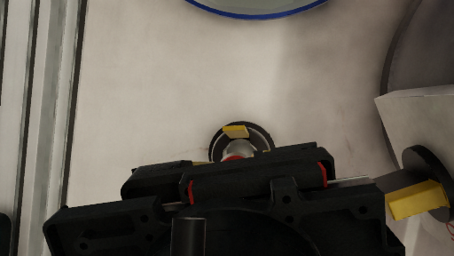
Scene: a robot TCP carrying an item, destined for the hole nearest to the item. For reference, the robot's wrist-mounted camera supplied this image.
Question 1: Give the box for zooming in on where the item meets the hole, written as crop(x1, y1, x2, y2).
crop(190, 100, 290, 200)
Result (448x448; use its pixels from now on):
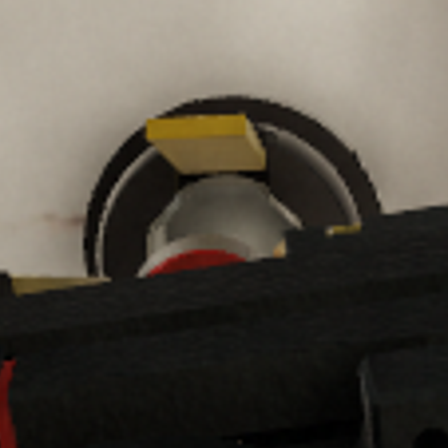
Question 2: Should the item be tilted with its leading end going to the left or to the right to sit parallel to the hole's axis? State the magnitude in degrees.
Unclear from this view: probably between 6.0° left and 28.0° right. A closer look or another angle would help.
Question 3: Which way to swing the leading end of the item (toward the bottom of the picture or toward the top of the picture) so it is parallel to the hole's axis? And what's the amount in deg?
Unclear from this view: somewhere between 15.0° up and 19.0° down. A closer look or another angle would help.
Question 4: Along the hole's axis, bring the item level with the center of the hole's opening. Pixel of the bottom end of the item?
(226, 271)
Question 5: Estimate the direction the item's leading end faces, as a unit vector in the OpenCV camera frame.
[0.05, -0.22, 0.97]
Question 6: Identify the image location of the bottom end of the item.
(207, 308)
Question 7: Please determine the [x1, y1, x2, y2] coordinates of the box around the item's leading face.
[129, 233, 286, 381]
